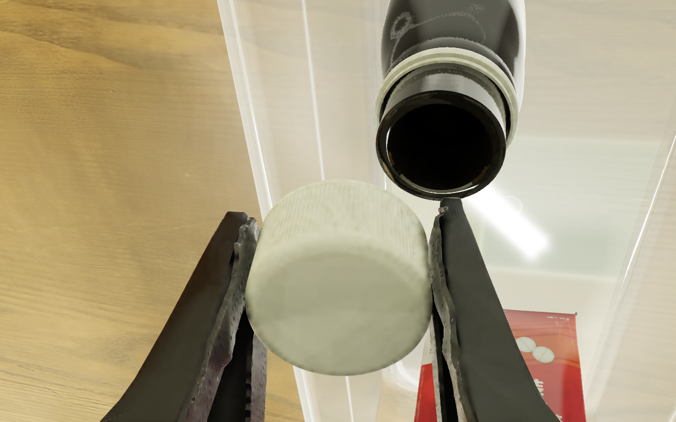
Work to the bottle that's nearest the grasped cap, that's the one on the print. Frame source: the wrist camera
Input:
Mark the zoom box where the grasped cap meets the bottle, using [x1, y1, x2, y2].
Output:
[190, 22, 590, 422]
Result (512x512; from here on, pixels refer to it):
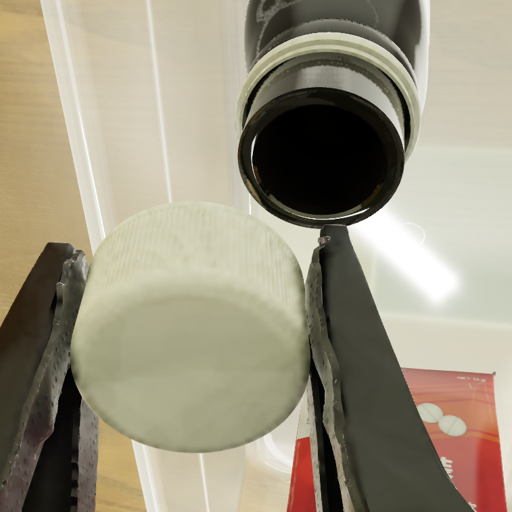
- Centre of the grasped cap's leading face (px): [195, 294]
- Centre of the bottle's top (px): [318, 165]
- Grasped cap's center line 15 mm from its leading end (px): [189, 370]
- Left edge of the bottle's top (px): [237, 145]
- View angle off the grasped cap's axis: 37°
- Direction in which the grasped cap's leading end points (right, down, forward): [0.05, -0.54, 0.84]
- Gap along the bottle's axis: 21.1 mm
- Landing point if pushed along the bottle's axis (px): [224, 206]
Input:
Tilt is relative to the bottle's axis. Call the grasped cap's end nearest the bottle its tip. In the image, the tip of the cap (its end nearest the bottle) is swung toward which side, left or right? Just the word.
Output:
left
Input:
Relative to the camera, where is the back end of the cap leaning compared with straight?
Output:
Toward the camera
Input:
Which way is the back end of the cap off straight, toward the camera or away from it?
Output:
Toward the camera, by 8°.
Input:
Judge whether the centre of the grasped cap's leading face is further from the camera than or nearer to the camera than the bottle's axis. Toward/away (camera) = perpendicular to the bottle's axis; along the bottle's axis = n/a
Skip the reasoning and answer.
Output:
Further
